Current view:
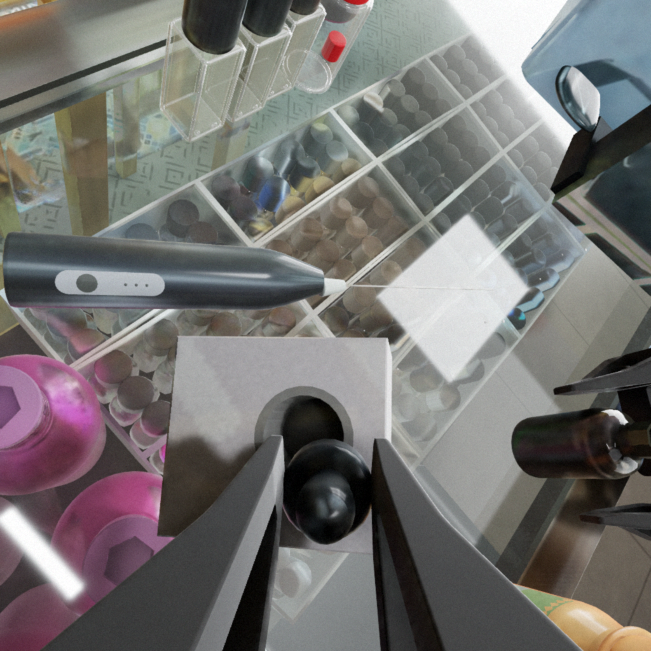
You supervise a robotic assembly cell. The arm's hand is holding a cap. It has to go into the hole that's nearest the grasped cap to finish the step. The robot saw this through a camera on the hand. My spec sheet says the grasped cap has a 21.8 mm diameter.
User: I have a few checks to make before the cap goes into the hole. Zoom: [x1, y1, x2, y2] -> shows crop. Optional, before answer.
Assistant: [210, 340, 490, 620]
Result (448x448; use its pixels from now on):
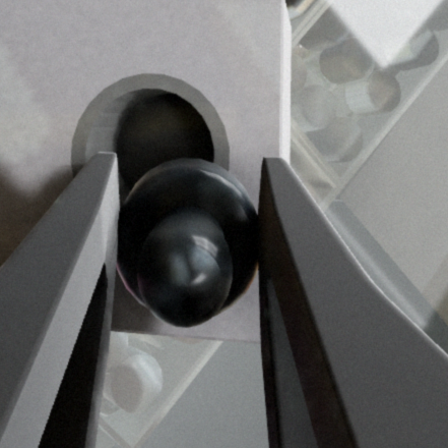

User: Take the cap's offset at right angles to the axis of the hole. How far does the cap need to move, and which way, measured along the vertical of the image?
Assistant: 11 mm toward the top

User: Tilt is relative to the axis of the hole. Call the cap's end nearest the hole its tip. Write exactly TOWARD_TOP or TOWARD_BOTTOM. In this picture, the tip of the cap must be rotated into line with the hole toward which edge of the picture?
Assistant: TOWARD_BOTTOM

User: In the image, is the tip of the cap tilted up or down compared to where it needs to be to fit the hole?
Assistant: up

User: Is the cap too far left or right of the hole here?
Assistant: right

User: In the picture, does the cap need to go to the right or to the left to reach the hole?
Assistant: It needs to go to the left.

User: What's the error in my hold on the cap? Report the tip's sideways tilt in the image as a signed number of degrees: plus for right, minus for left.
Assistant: -8.2°

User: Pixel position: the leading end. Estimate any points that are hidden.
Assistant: [188, 226]

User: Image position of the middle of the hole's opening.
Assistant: [148, 155]

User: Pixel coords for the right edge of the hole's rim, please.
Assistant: [214, 155]

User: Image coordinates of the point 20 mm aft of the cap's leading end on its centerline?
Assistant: [186, 256]

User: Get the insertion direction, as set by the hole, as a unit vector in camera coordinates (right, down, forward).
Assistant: [0.17, 0.19, 0.97]

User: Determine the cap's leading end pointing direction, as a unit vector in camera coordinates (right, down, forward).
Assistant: [0.02, 0.13, 0.99]

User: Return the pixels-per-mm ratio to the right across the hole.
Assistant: 5.7

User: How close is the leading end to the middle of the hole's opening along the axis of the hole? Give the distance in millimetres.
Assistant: Hard to tell from nearly end-on: probably 0 to 13 mm. A look from the side would help.

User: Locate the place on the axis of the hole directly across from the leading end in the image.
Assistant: [142, 156]

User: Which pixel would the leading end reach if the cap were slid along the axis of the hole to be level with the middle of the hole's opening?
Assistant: [193, 223]

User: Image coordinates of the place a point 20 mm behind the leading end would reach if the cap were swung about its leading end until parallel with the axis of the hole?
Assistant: [164, 246]
